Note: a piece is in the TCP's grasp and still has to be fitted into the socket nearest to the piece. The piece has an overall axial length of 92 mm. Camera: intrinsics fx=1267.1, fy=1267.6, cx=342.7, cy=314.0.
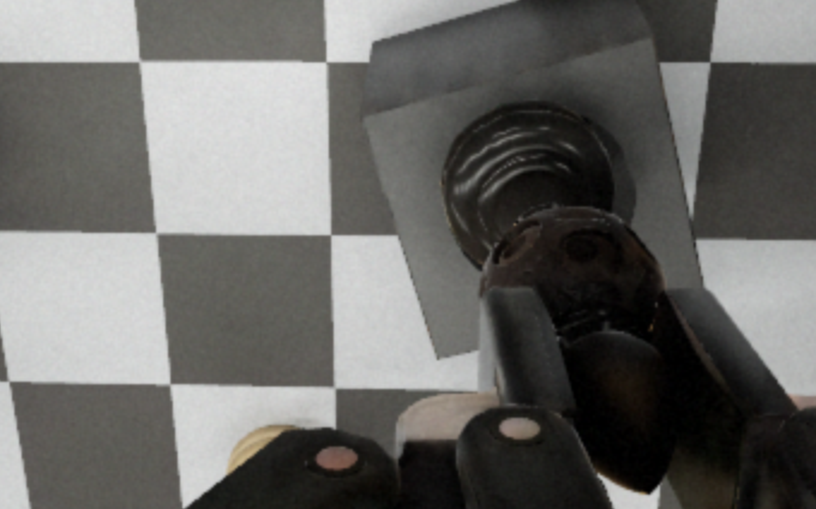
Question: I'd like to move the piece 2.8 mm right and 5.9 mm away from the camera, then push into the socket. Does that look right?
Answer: No. Tilt the piece's tail end 5 degrees left and 3 degrees toward the camera, pivoting on its leading end. Then make that move, and slide it straight in.
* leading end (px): (520, 176)
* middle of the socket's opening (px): (540, 202)
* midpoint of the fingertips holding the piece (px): (592, 353)
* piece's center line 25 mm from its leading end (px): (544, 239)
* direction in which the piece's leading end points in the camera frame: [-0.03, -0.49, 0.87]
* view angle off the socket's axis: 23 degrees
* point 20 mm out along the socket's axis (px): (549, 249)
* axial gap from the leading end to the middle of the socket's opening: 0.9 mm
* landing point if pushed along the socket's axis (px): (520, 174)
